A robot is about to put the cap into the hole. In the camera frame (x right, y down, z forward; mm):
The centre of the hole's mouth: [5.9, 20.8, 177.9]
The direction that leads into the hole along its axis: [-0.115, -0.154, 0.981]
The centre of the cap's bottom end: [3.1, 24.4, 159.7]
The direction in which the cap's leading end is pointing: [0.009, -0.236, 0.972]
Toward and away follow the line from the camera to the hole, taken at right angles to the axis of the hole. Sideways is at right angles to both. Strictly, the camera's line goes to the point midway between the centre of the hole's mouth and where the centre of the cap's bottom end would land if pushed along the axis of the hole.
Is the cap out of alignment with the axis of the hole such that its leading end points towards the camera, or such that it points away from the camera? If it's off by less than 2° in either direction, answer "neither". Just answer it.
neither
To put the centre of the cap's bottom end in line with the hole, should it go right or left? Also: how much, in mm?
4.7 mm right
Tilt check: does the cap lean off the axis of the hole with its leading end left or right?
right
